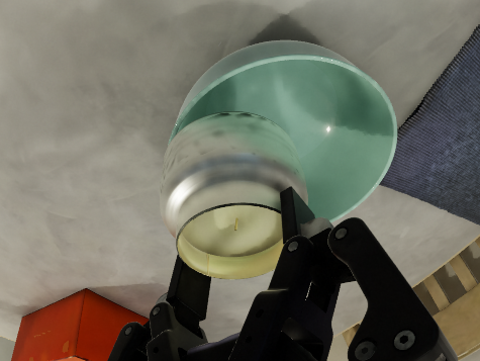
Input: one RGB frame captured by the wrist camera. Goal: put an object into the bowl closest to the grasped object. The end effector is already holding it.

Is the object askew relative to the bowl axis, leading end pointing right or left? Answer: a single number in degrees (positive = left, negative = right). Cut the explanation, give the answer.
-1

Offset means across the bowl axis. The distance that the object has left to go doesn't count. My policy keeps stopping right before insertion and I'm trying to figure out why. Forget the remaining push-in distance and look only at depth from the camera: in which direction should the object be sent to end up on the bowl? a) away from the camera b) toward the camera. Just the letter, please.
a

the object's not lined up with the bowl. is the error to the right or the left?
to the left

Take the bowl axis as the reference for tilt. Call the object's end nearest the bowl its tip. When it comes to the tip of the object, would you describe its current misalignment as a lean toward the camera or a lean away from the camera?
Away

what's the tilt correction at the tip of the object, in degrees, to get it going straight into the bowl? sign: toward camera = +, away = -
+2°
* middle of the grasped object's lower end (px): (230, 167)
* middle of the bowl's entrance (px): (287, 165)
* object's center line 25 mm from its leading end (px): (233, 196)
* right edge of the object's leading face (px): (296, 154)
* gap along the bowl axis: 4.8 mm
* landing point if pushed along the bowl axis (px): (230, 162)
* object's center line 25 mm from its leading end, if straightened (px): (234, 197)
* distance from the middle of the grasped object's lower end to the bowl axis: 36.4 mm
